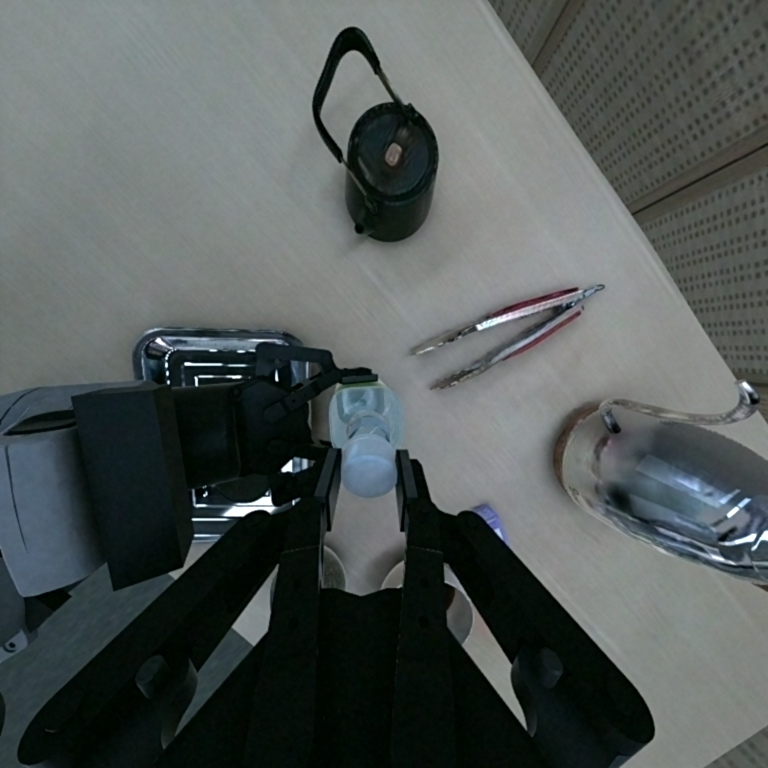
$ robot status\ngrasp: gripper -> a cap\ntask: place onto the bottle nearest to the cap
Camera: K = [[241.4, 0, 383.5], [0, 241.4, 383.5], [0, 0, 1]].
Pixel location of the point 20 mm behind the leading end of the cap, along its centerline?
[366, 479]

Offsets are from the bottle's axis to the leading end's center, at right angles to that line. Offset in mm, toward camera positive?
-5 mm

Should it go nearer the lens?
Yes

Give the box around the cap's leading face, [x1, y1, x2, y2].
[341, 433, 393, 473]

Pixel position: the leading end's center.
[367, 454]

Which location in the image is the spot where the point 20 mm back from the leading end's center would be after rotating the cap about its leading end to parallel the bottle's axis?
[367, 470]

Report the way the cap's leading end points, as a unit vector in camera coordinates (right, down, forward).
[-0.02, -0.43, 0.90]

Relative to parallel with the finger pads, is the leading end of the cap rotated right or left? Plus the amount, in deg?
0°

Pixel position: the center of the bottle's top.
[369, 443]

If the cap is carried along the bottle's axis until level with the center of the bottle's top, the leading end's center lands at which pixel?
[367, 450]

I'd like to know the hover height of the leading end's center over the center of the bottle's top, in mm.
6 mm

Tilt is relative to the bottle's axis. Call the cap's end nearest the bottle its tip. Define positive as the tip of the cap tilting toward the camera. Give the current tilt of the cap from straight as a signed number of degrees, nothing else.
17

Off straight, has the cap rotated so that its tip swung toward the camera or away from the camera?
Toward the camera
